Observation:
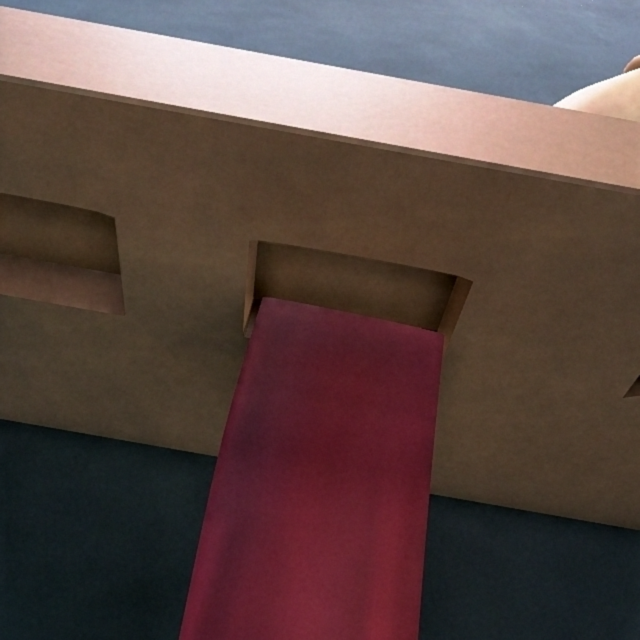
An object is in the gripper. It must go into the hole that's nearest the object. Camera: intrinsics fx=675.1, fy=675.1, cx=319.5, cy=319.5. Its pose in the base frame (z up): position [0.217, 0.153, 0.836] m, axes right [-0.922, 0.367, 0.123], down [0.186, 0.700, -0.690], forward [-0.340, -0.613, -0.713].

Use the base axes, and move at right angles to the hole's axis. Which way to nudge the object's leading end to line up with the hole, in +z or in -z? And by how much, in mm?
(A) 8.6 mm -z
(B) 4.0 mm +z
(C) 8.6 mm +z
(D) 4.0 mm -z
C

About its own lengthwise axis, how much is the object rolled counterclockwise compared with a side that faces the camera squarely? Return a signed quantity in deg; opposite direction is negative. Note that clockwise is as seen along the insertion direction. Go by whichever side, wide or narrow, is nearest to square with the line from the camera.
-4.5

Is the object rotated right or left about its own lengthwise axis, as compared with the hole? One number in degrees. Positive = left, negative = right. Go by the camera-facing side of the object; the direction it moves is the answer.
-0.9

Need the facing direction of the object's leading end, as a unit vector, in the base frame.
[-0.49, -0.87, -0.07]

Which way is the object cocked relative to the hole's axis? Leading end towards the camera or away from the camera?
Away

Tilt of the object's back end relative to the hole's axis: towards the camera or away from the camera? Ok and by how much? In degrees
3.9 degrees towards

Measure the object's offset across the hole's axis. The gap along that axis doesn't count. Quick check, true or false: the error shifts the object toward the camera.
False

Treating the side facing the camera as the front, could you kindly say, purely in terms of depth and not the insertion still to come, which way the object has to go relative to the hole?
Toward the front

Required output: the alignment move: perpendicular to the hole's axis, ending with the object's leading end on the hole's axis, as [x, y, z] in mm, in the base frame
[0.4, -0.2, 8.6]

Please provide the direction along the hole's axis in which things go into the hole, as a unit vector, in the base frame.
[-0.48, -0.88, 0.00]
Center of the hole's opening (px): [350, 309]
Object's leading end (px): [344, 351]
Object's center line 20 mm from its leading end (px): [332, 436]
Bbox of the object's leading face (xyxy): [253, 294, 445, 402]
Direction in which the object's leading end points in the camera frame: [0.12, -0.65, 0.75]
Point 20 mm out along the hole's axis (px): [339, 398]
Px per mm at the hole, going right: 5.7
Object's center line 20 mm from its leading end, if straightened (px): [333, 441]
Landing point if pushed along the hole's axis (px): [345, 342]
